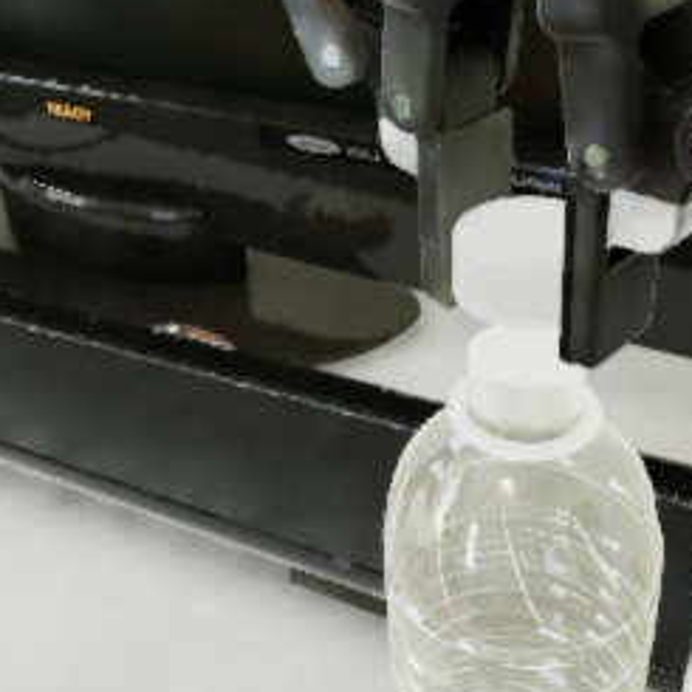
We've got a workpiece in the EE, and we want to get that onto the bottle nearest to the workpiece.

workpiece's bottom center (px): [527, 289]
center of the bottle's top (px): [526, 352]
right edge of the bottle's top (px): [586, 355]
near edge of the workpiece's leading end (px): [526, 331]
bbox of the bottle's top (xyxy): [467, 320, 586, 388]
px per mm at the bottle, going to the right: 5.0
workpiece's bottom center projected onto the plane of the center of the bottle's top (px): [525, 358]
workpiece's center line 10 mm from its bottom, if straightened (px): [529, 244]
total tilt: 1 degree
